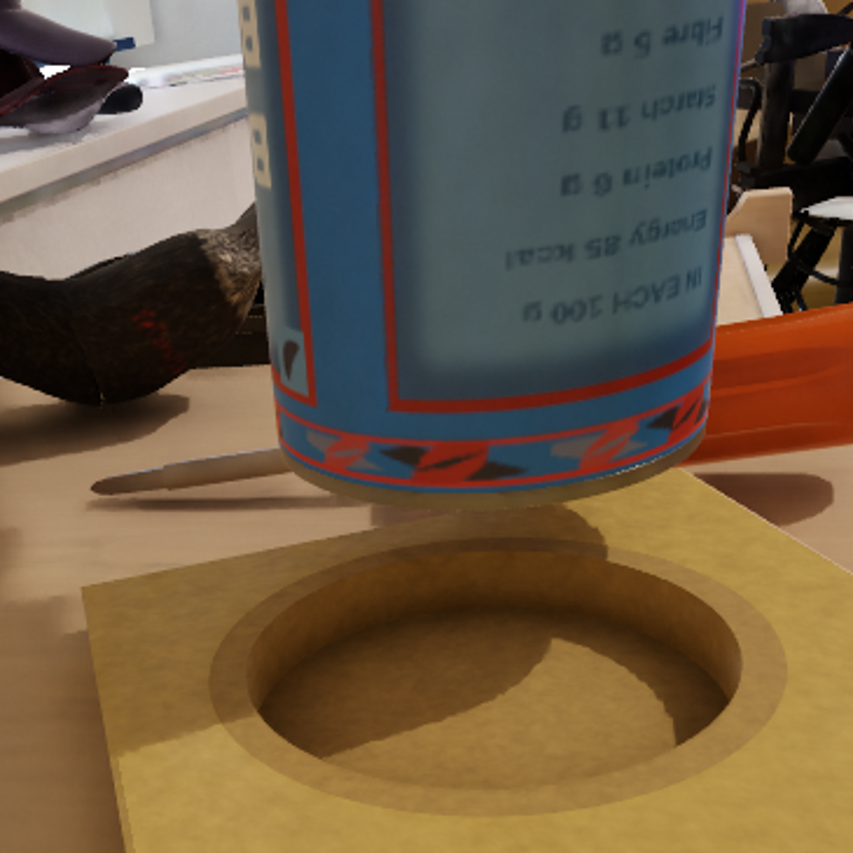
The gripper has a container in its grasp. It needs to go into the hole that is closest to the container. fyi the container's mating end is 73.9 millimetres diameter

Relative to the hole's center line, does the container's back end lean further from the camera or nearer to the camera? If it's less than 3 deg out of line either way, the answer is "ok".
ok
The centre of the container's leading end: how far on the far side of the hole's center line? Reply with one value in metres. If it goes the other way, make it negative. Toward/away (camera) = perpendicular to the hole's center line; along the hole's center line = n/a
0.0449
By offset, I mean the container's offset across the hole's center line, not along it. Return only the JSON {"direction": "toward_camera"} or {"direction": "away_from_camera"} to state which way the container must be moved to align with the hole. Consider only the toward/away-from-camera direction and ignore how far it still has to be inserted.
{"direction": "toward_camera"}
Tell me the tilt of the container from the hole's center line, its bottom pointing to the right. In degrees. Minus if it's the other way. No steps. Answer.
-1
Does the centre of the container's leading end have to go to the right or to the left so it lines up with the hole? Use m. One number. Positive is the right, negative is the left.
-0.0015
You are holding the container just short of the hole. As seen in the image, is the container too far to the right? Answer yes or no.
Yes
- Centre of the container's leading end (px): (483, 430)
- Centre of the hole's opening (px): (481, 650)
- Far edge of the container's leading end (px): (481, 369)
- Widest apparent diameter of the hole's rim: 496 px
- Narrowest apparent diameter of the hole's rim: 238 px
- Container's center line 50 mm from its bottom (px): (482, 128)
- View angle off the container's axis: 70 deg
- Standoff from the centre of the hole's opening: 0.0203 m
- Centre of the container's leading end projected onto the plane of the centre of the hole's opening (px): (486, 533)
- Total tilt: 1 deg
